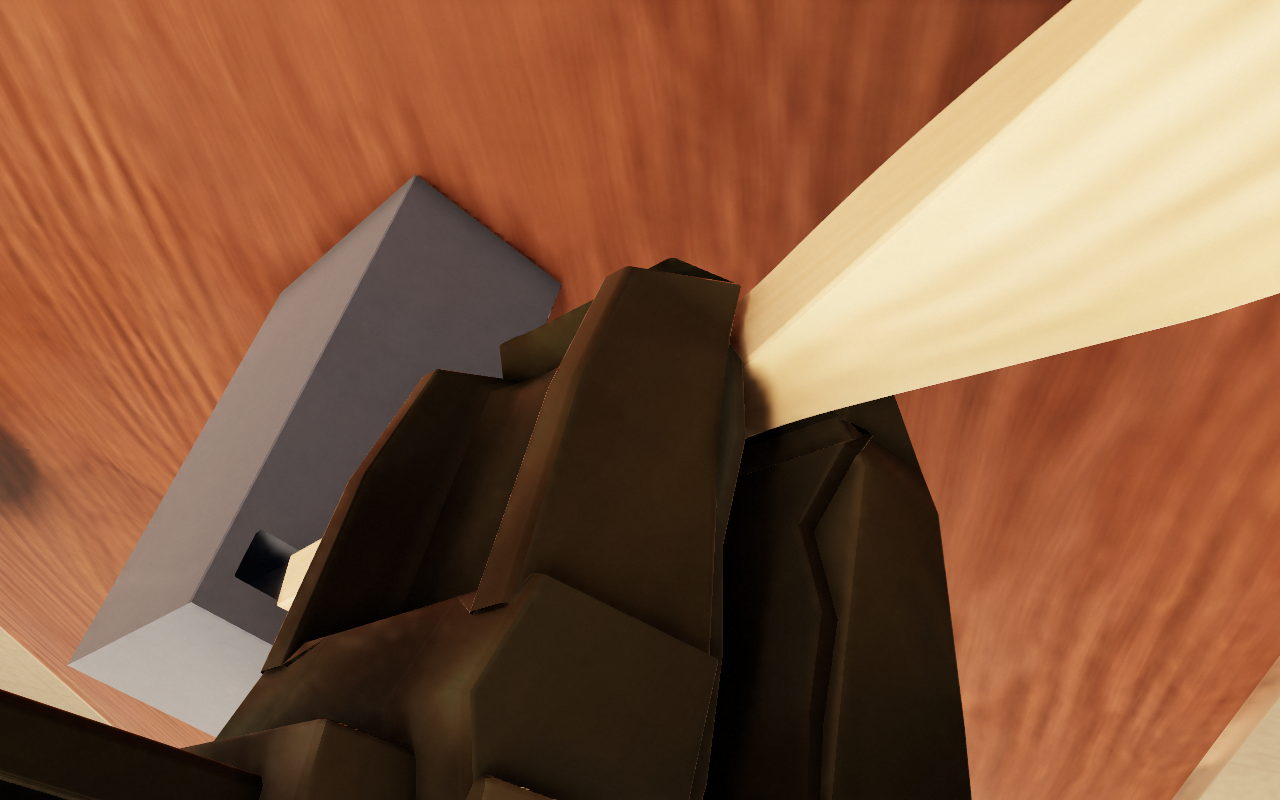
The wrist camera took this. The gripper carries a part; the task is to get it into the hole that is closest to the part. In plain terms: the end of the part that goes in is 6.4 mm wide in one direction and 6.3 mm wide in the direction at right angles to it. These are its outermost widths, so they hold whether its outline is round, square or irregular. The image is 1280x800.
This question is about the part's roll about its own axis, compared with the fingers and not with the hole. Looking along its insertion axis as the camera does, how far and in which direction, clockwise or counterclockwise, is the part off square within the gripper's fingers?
It's 2° counterclockwise off square in the fingers.
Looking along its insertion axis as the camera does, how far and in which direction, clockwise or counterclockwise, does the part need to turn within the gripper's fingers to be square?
It needs to turn 2° clockwise in the fingers.
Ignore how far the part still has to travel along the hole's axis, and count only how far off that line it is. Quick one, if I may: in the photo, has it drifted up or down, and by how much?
Down, 5 mm
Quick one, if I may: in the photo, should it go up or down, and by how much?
Up, 5 mm
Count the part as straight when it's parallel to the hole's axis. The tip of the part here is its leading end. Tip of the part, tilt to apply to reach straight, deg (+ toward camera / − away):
-2°
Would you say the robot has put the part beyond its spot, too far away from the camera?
No
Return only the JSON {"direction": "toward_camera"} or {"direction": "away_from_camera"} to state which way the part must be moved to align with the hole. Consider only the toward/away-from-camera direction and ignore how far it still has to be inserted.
{"direction": "away_from_camera"}
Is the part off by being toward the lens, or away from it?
Toward the lens, 10 mm.
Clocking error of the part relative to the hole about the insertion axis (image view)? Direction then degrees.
CCW 9 deg
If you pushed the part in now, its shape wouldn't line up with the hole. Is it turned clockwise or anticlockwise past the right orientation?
It's turned anticlockwise past it.
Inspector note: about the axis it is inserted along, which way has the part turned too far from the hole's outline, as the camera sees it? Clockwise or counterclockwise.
counterclockwise
